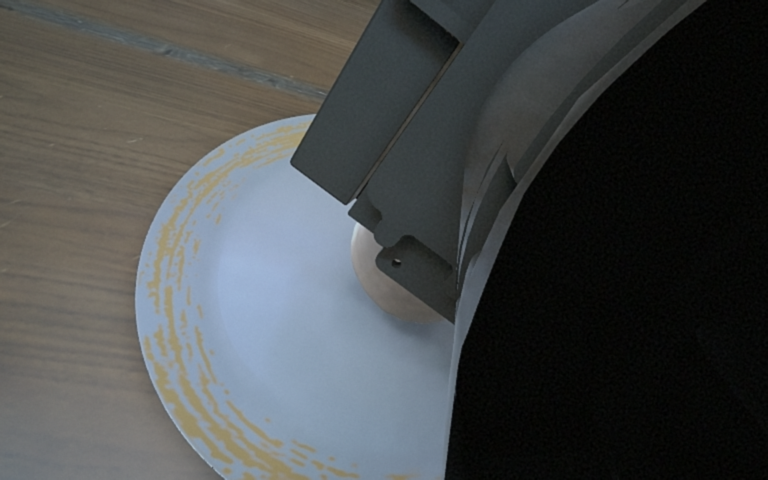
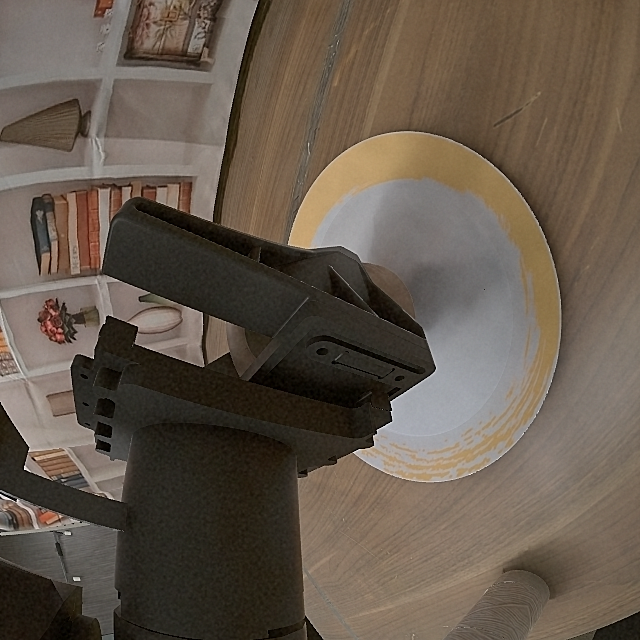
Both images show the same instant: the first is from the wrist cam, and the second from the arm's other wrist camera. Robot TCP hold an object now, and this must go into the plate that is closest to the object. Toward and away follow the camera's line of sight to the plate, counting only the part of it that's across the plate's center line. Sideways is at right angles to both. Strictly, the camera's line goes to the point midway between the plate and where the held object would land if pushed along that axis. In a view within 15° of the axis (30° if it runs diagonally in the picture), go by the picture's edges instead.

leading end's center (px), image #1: (412, 258)
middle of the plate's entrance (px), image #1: (393, 259)
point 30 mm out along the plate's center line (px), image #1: (409, 229)
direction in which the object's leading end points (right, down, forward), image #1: [-0.39, 0.42, 0.82]
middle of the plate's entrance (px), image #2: (374, 314)
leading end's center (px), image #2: (367, 318)
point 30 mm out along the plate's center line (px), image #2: (343, 319)
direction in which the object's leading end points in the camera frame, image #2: [0.68, -0.07, 0.73]
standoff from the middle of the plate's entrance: 19.0 mm
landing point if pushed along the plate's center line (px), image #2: (387, 315)
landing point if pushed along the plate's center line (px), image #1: (402, 275)
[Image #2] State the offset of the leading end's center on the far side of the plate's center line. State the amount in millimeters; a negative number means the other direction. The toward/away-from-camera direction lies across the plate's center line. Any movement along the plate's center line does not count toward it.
-11.7
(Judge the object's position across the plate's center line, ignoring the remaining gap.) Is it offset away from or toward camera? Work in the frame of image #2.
Toward
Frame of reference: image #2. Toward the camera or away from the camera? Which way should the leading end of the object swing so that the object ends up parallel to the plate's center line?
toward
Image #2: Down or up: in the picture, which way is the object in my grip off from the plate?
down
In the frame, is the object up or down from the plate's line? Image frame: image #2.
It's down from the line in the frame.
